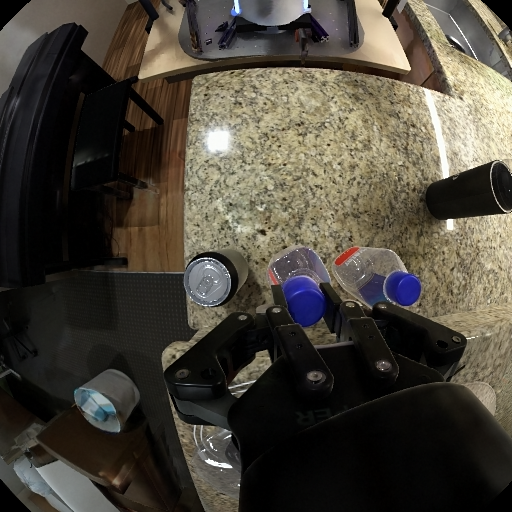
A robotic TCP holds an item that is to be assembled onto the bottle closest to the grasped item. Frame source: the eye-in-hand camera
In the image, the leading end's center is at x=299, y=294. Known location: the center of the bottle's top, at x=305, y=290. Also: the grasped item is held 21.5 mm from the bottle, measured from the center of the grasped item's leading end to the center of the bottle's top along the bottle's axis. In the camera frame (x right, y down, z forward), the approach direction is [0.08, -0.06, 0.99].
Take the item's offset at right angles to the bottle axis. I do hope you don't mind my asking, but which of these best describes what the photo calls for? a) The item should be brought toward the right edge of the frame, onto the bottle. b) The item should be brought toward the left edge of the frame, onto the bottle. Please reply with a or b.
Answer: a

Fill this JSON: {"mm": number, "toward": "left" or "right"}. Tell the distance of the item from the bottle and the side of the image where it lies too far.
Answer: {"mm": 7, "toward": "left"}

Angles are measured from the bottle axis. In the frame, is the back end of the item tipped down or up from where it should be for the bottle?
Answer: down

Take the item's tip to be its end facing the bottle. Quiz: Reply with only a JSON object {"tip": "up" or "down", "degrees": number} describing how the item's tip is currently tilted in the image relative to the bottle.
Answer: {"tip": "up", "degrees": 11}

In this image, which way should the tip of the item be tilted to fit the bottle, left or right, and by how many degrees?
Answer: Right, 5 degrees

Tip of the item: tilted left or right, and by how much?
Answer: Left by 5°

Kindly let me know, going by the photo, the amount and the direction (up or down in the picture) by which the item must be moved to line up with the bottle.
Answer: Down, 1 mm
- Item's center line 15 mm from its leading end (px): x=303, y=304
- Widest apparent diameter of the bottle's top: 31 px
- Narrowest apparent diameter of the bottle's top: 29 px
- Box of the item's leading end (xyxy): [278, 275, 319, 313]
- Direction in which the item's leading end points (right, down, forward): [-0.01, -0.26, 0.97]
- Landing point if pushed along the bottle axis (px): x=296, y=289
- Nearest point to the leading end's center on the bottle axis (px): x=309, y=296
